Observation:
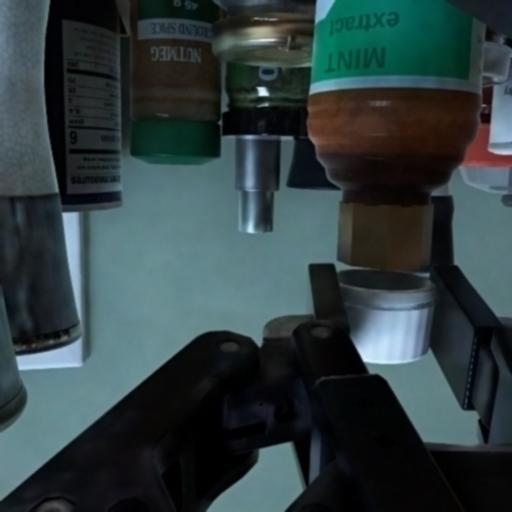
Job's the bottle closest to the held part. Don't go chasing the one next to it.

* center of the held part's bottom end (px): [380, 279]
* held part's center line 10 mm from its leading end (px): [378, 315]
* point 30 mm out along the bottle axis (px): [377, 368]
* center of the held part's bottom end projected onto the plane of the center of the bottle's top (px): [381, 263]
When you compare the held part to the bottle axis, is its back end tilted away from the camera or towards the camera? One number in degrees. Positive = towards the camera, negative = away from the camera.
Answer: -1
